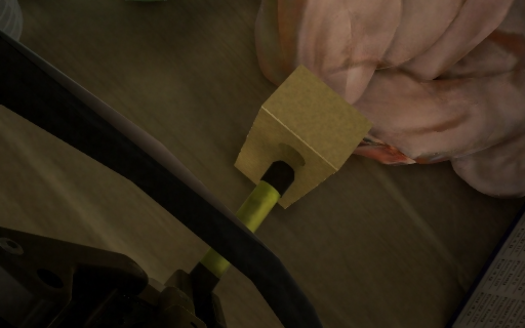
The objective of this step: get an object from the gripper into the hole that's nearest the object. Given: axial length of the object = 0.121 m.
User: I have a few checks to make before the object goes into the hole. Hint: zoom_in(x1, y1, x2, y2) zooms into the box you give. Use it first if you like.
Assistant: zoom_in(210, 140, 320, 250)
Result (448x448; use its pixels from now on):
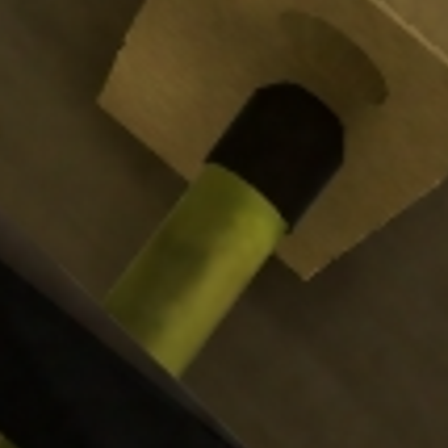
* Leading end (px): [315, 107]
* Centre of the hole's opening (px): [333, 56]
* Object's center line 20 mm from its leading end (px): [207, 235]
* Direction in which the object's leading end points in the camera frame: [0.63, -0.73, 0.26]
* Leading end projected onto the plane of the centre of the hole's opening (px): [331, 87]

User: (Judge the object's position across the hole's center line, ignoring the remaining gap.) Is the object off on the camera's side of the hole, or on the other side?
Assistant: the other side

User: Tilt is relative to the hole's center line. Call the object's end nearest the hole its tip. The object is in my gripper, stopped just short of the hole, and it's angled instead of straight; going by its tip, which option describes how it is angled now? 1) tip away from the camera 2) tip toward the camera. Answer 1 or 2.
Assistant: 2

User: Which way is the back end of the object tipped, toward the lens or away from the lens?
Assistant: Away from the lens
